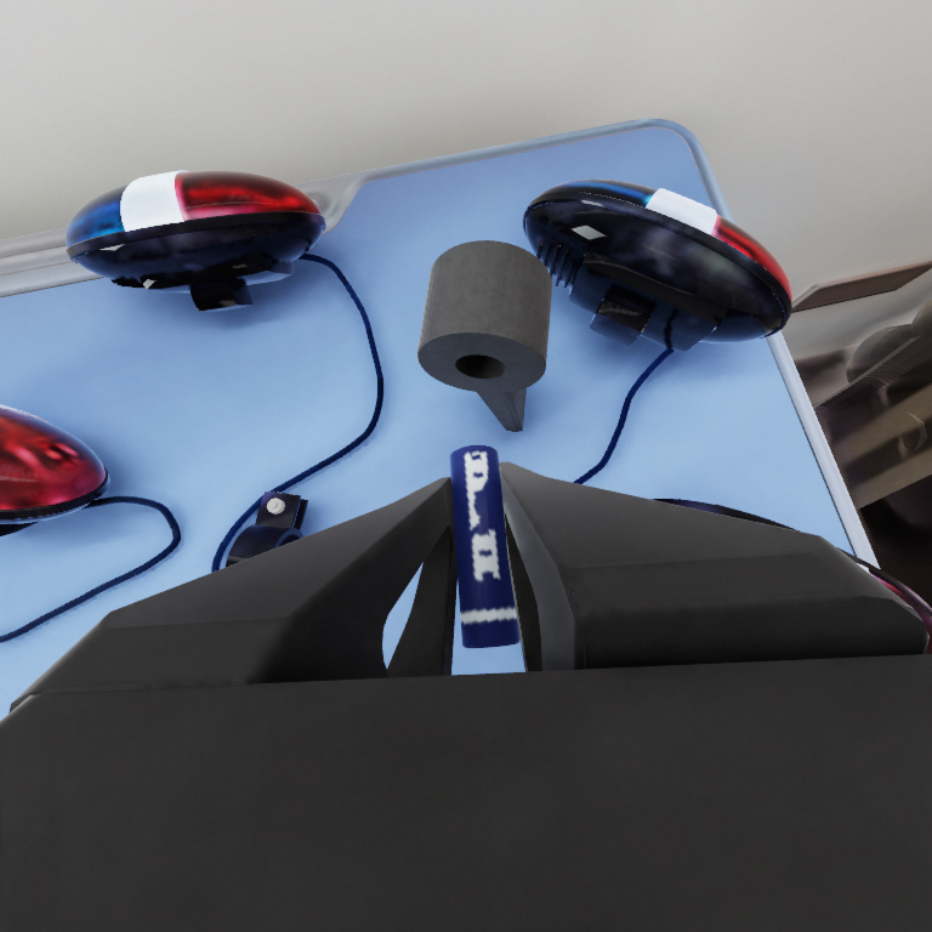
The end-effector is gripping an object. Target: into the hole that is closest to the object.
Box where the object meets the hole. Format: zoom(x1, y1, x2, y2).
zoom(320, 240, 680, 600)
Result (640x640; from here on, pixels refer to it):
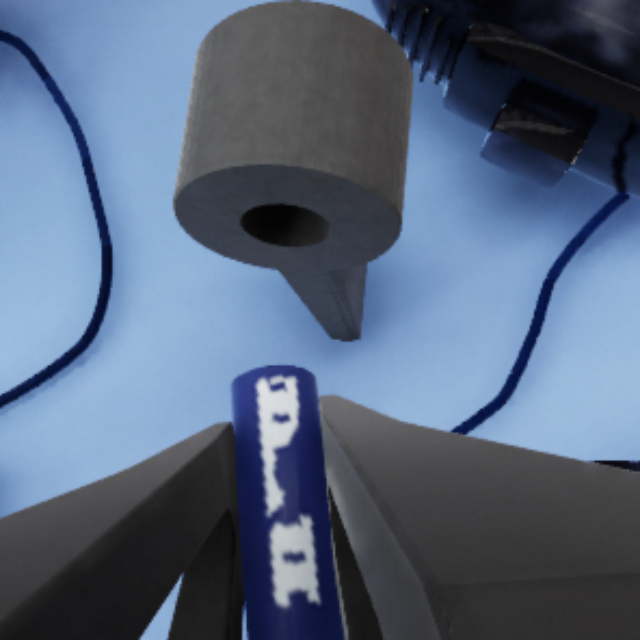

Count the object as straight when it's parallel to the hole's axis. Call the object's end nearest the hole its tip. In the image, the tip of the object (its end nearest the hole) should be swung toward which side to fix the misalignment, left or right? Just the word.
right

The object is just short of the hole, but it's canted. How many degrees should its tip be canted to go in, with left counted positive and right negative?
-11°

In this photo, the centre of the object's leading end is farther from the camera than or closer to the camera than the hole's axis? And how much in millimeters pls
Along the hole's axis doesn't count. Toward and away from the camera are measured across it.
0.8 mm farther

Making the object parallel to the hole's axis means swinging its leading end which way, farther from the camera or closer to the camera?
Closer

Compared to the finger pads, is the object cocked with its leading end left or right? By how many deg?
1° left

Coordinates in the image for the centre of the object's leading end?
(272, 376)

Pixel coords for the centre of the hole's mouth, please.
(285, 226)

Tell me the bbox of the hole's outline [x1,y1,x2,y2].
[240, 203, 331, 246]

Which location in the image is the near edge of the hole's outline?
(288, 204)

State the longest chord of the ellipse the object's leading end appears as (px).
87

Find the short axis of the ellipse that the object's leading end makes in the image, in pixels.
35

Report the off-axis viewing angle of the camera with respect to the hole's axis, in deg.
64

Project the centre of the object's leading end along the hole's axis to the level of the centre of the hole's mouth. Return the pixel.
(289, 229)
